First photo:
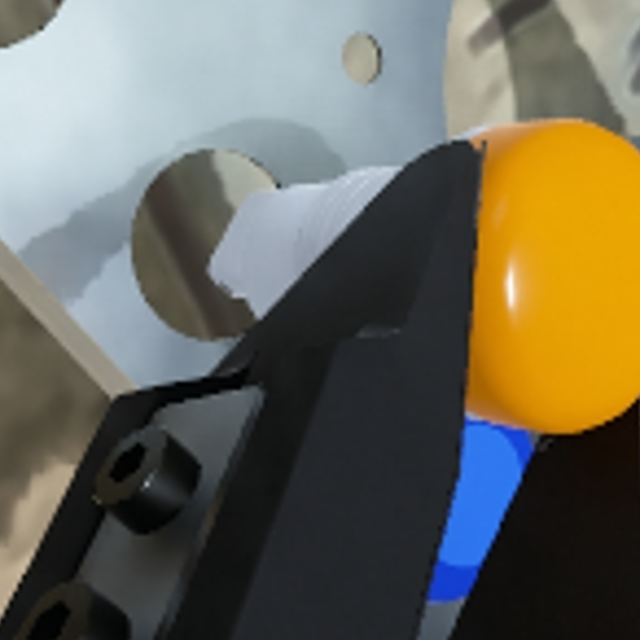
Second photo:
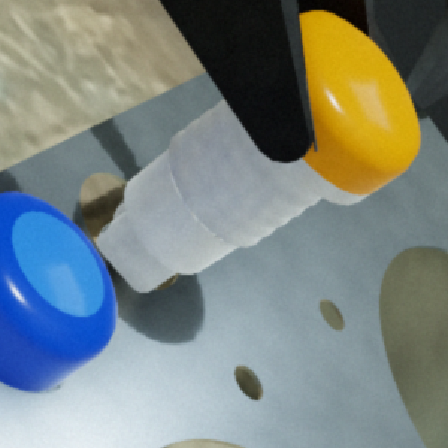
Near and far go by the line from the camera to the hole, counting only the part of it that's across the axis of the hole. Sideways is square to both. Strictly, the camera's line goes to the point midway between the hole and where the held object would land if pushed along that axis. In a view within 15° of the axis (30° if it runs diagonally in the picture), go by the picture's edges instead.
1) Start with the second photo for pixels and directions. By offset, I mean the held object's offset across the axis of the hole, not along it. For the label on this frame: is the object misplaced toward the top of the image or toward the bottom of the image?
Bottom
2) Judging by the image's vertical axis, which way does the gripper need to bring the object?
Up
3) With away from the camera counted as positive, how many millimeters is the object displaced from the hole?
-5.6 mm
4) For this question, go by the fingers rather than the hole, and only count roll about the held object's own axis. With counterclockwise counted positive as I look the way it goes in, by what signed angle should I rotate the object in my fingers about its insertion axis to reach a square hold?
-10°
